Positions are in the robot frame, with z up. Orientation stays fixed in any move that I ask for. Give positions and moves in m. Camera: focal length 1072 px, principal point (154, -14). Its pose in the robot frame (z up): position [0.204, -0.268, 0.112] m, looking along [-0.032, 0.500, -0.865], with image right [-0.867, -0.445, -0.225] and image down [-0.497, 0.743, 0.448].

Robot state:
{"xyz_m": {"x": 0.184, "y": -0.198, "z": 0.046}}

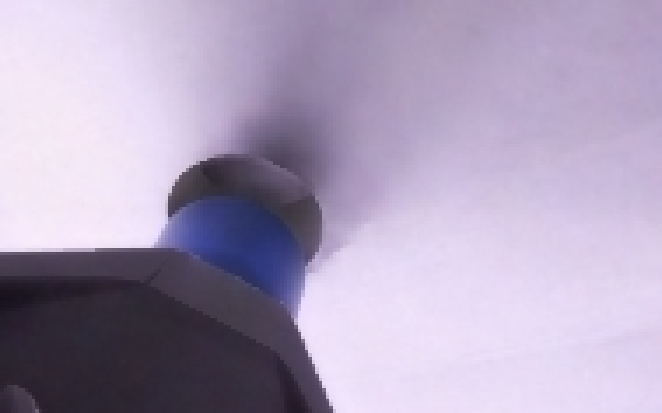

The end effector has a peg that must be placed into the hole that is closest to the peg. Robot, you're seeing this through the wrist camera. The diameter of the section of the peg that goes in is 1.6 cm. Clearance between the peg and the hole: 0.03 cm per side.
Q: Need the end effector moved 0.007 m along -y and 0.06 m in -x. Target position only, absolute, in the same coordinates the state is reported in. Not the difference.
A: {"x": 0.124, "y": -0.205, "z": 0.046}
